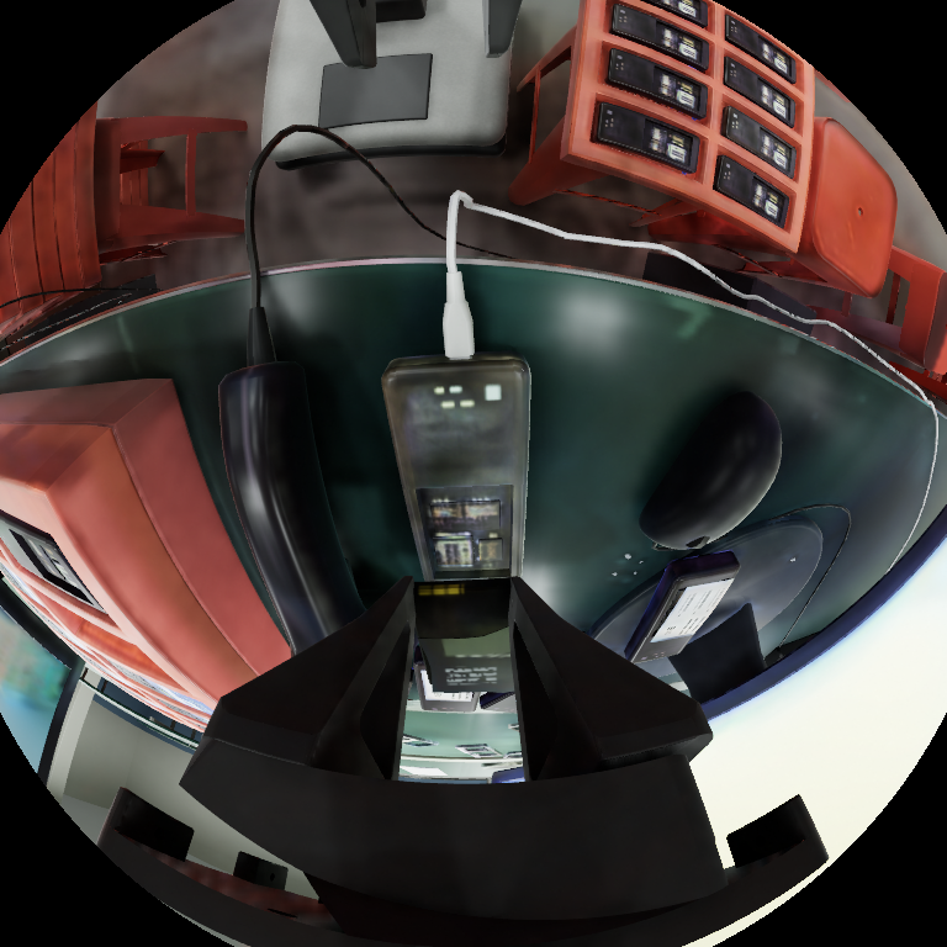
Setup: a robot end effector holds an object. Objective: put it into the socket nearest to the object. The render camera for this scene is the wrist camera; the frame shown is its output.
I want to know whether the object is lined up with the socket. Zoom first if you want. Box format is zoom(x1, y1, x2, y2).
zoom(260, 390, 610, 740)
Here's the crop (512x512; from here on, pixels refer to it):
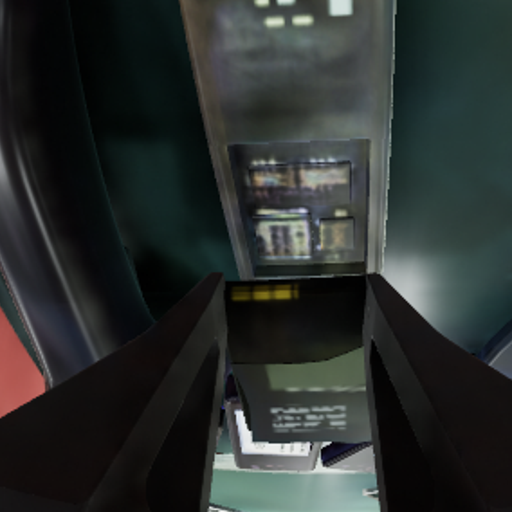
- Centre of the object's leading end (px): (301, 356)
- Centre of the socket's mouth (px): (304, 217)
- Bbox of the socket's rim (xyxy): [225, 138, 371, 277]
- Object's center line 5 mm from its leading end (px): (301, 371)
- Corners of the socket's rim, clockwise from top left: (225, 144), (371, 138), (367, 273), (253, 277)
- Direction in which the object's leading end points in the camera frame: [-0.01, -0.38, 0.92]
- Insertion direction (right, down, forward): [-0.01, -0.60, 0.80]
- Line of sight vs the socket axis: 47°
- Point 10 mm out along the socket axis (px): (304, 244)
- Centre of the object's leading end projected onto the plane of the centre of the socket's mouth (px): (302, 239)
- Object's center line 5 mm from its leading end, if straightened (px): (301, 374)
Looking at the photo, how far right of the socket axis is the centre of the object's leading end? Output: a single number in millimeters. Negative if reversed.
-0.7
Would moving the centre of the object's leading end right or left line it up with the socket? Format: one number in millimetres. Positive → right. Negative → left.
+0.7
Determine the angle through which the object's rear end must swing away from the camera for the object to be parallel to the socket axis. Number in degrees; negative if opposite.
+14
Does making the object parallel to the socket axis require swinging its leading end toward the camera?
Yes
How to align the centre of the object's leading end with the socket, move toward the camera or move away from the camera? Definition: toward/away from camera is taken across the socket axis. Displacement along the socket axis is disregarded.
Toward
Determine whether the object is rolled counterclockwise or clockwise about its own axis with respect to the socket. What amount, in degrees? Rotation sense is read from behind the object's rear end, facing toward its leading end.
0°
